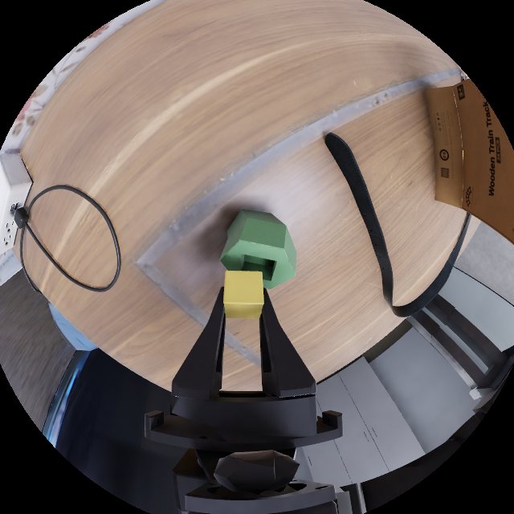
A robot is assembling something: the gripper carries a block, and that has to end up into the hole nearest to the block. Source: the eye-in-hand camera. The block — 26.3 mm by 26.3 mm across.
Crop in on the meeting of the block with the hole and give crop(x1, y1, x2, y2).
crop(180, 230, 290, 340)
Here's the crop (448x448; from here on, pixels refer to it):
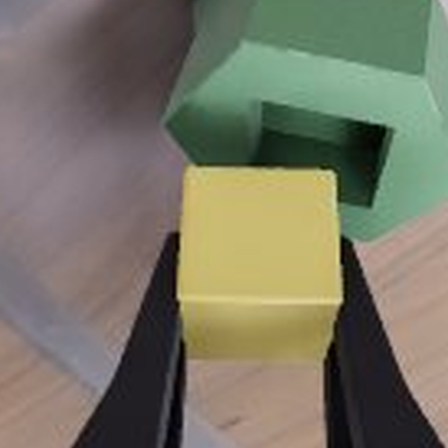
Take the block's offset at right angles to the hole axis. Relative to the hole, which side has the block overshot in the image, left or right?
Left
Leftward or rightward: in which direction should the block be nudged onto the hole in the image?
Rightward
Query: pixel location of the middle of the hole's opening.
[314, 157]
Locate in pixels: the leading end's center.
[258, 206]
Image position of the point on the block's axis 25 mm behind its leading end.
[257, 328]
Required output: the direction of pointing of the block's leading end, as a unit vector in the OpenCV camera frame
[-0.04, -0.77, 0.64]
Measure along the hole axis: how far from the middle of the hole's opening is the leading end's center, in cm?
1.42 cm
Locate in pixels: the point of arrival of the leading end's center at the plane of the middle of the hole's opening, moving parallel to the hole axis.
[273, 148]
